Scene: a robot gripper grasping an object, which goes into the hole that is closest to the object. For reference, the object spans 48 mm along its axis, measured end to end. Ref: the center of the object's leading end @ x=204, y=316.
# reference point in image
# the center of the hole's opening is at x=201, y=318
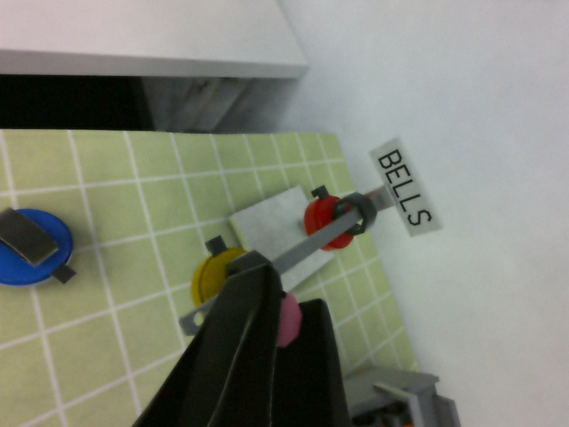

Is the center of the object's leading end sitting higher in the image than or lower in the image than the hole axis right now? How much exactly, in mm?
Higher, 0.6 mm

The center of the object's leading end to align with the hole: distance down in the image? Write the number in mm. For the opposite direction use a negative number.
0.6

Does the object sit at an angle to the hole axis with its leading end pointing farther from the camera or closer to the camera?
Closer

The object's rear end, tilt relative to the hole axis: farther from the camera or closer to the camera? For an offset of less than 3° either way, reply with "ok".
Farther

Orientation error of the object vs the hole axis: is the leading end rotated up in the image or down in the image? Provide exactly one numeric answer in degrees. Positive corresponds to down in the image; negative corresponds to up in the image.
-1

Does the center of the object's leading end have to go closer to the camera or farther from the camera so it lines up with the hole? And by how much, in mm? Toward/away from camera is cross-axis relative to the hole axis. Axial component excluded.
Farther, 3.5 mm

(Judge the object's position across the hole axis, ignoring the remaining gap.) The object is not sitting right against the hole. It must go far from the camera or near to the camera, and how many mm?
Far from the camera, by 3.5 mm.

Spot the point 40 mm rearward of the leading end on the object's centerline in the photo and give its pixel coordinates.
x=266, y=317

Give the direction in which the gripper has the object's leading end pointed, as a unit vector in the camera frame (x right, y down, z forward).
[-0.67, 0.24, 0.70]

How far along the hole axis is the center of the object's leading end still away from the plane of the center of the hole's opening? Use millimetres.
12.6 mm

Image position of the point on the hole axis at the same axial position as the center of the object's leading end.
x=212, y=318

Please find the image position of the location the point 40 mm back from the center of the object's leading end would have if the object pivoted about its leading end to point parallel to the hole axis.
x=252, y=314

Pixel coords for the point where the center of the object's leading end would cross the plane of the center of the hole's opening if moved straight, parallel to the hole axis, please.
x=193, y=317

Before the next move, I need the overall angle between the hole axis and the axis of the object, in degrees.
7°
